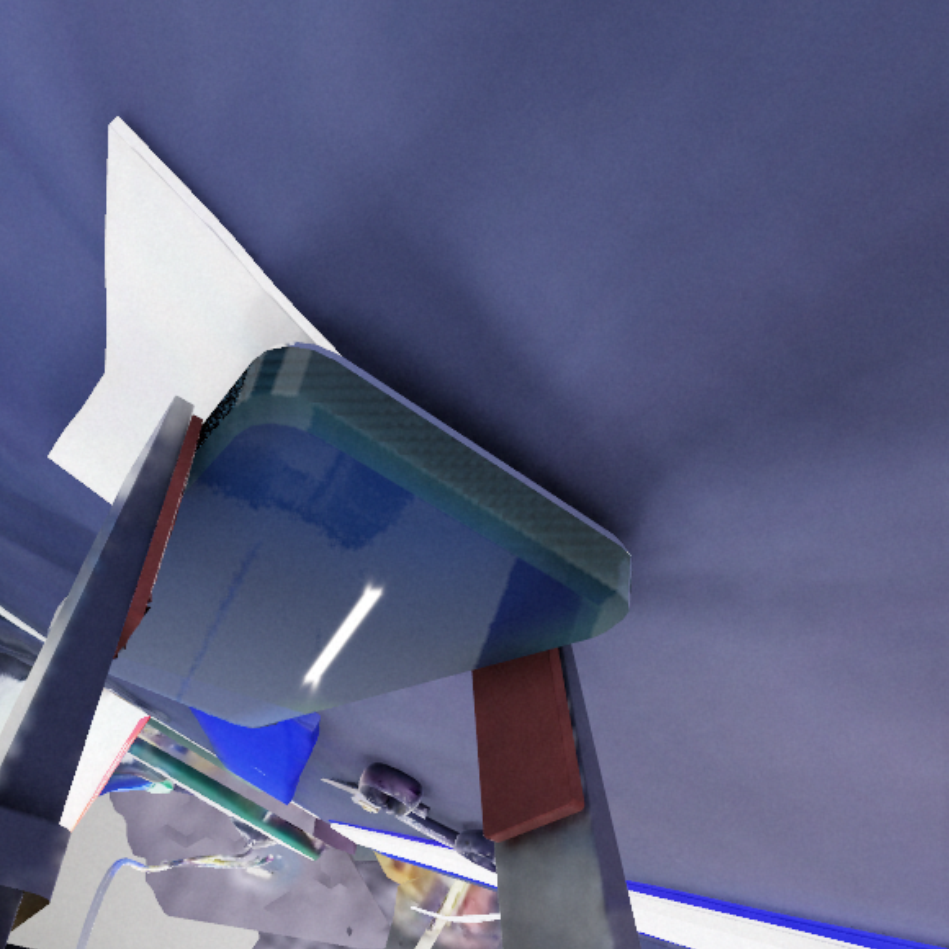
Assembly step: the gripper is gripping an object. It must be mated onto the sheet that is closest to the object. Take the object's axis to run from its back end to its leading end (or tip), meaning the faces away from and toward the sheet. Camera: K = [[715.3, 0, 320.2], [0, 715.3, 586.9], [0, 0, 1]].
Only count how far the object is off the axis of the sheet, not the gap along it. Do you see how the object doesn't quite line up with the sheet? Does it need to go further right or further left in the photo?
It needs to go further left.
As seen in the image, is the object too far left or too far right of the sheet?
Too far right
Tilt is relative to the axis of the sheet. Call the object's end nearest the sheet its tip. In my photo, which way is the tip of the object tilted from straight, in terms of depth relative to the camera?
Away from the camera
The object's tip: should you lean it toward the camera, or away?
toward
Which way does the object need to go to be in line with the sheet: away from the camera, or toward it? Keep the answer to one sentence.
It needs to go away from the camera.
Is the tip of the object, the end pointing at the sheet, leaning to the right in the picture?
No
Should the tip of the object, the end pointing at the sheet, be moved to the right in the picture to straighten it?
Yes
